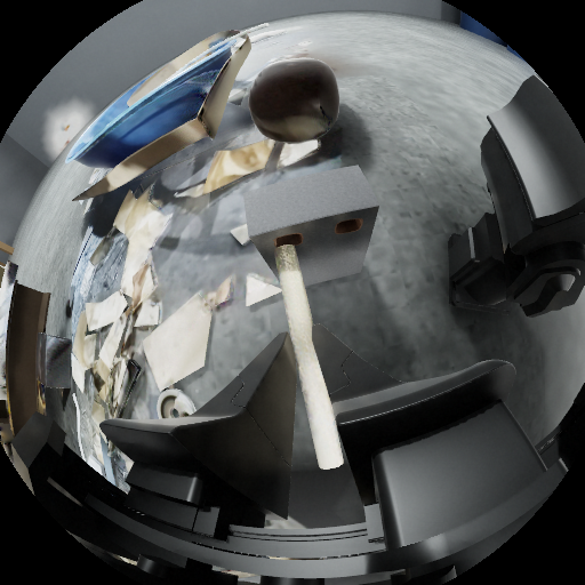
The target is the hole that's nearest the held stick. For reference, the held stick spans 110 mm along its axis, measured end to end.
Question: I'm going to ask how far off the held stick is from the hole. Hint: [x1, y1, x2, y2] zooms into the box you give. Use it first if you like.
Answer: [230, 210, 350, 330]
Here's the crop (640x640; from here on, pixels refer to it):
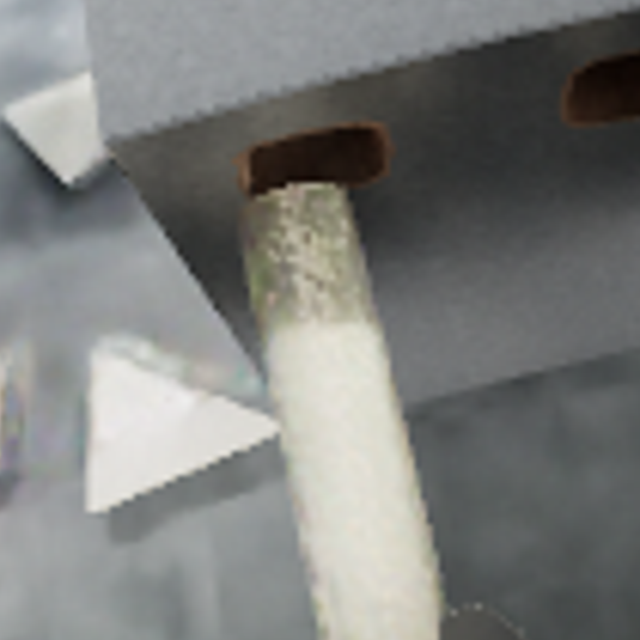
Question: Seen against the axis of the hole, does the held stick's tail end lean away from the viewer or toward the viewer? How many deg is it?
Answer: 1° toward
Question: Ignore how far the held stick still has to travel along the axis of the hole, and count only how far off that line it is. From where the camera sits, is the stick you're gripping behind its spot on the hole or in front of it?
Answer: Behind
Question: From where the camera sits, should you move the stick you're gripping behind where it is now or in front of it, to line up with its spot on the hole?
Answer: In front
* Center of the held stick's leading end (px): (291, 204)
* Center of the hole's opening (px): (315, 164)
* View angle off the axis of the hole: 59°
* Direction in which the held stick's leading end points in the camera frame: [-0.20, -0.92, 0.33]
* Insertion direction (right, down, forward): [-0.20, -0.93, 0.31]
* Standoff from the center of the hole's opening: 1.4 mm
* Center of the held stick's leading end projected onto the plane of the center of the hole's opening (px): (289, 192)
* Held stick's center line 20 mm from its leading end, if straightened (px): (332, 389)
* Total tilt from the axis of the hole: 1°
